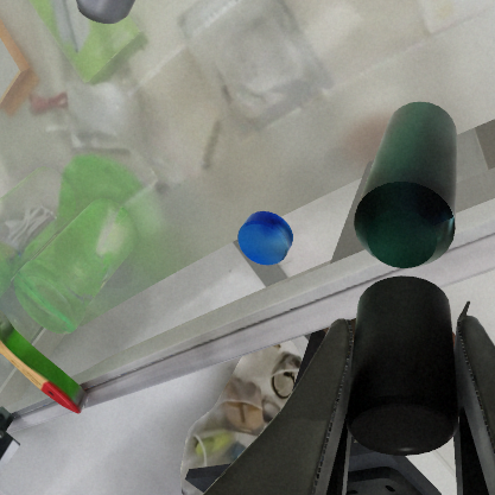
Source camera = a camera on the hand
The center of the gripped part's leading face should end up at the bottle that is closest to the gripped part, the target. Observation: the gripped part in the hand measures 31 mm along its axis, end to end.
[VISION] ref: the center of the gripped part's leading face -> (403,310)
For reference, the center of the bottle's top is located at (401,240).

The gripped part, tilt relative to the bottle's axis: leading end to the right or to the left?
left
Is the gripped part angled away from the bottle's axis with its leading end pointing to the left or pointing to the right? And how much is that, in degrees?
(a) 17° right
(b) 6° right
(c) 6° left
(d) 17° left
c
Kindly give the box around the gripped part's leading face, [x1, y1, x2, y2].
[357, 275, 450, 341]
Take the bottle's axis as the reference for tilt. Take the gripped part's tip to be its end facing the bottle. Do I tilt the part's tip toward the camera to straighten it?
No.
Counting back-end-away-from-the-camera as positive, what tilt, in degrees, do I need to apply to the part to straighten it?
-3 degrees
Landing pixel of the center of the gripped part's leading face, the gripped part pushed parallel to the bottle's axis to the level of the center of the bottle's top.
(414,242)
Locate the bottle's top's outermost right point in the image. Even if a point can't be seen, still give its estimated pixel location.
(439,246)
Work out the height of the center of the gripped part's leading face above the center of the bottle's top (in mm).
27.6 mm
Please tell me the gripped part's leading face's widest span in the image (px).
93 px
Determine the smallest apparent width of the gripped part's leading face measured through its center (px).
65 px
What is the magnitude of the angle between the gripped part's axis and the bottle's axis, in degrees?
6°
